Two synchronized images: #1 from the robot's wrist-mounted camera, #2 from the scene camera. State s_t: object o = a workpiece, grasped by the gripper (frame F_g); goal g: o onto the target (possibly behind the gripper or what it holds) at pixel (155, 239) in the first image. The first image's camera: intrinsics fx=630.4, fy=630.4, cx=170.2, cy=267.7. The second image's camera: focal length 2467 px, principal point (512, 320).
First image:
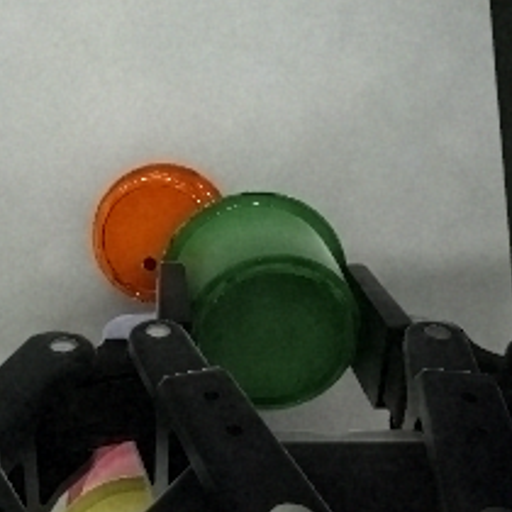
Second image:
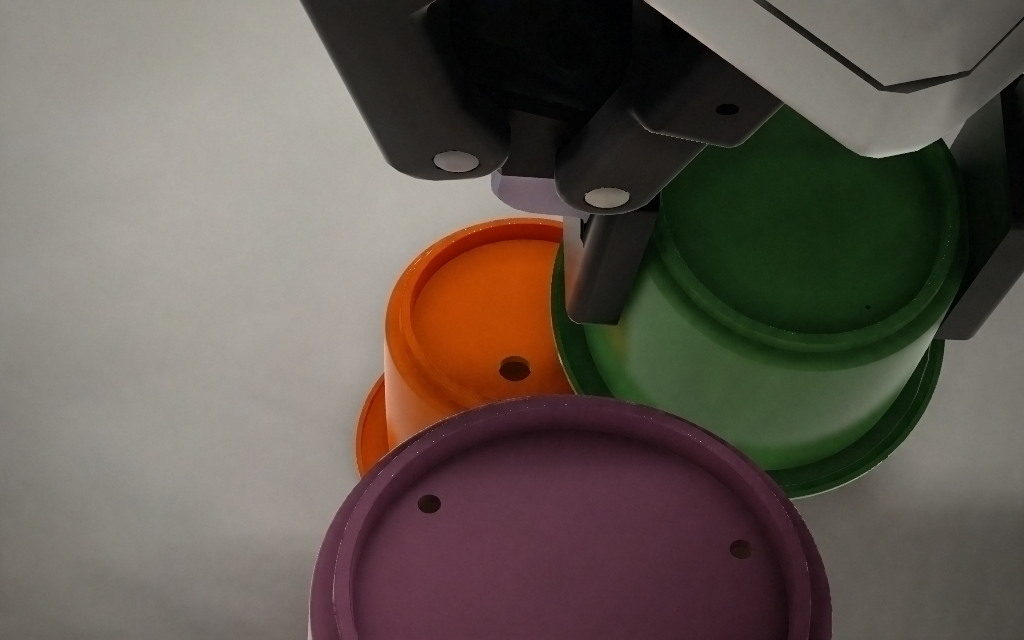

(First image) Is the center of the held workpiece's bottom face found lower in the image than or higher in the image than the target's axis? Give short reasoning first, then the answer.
Leading end at (251, 280), target at (155, 239)
Gap along the axis ≈ 11.4 mm
Pushed straight on, it lands at (249, 275)
Its miss has a component of 36.3 px down in the image
Scale that way ≈ 3.19 px/mm
Offset = 36.3 / 3.19 = 11.4 mm
So: Lower
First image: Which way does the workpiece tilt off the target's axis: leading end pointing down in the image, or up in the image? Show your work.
Leading end at (251, 280)
30 mm back along its center line: (268, 328)
If it were straight, that would be at (259, 294)
The difference has a component of 35.3 px down in the image
At about 3.97 px/mm, that's 35.3 / 3.97 = 8.9 mm
Its rear end leans asin(8.9 / 30) = 17° that way, so its leading end points up in the image
So: Up
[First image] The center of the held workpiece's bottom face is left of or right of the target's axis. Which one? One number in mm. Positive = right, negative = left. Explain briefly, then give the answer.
Leading end at (251, 280), target at (155, 239)
Gap along the axis ≈ 11.4 mm
Pushed straight on, it lands at (249, 275)
Its miss has a component of 94.2 px right
Scale that way ≈ 3.2 px/mm
Offset = 94.2 / 3.2 = 29.4 mm
So: +29.4
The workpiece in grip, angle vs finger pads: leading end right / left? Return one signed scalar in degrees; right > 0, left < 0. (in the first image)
0
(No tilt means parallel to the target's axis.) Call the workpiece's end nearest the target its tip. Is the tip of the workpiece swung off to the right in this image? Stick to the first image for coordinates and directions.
No.
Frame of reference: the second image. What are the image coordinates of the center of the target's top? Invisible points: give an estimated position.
(527, 309)
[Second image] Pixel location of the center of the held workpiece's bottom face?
(746, 315)
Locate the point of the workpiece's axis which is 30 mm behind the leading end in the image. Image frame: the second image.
(794, 222)
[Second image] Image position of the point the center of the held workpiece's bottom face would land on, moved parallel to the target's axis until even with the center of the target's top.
(738, 367)
